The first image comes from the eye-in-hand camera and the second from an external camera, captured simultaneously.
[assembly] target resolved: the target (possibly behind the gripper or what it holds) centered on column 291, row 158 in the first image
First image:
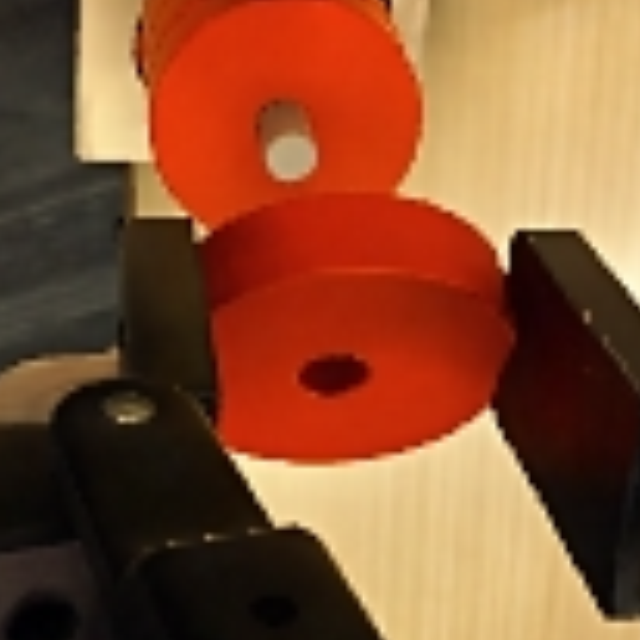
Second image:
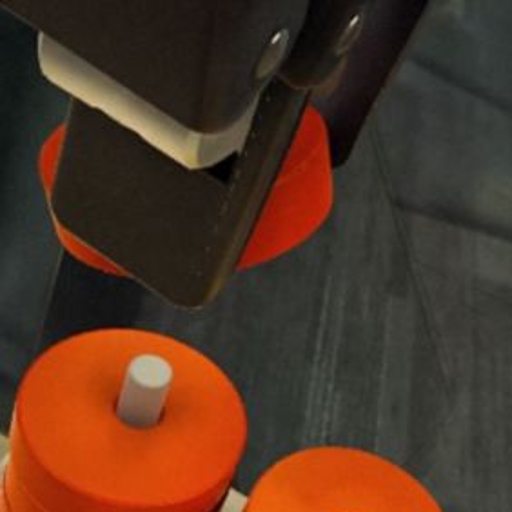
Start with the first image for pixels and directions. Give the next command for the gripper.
Swing the held disc's tail end 7 degrees right and 24 degrees towards the camera, pivoting on its leading end. Shift the held disc 0.6 mm towards the camera. Then guide it straight on.
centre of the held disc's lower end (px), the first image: (331, 296)
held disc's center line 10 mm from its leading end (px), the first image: (341, 375)
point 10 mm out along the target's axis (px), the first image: (301, 192)
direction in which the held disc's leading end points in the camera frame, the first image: [-0.04, -0.76, 0.64]
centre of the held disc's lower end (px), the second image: (198, 206)
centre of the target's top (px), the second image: (151, 369)
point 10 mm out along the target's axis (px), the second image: (164, 327)
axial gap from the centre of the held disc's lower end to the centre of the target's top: 34.9 mm
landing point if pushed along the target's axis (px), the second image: (147, 368)
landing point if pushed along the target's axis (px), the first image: (293, 162)

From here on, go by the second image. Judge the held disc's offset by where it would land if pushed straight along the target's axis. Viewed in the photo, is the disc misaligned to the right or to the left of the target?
Left

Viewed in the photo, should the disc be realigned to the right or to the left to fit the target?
Right

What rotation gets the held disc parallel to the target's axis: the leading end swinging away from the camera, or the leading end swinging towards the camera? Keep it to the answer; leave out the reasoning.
away

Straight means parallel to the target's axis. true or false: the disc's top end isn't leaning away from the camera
false
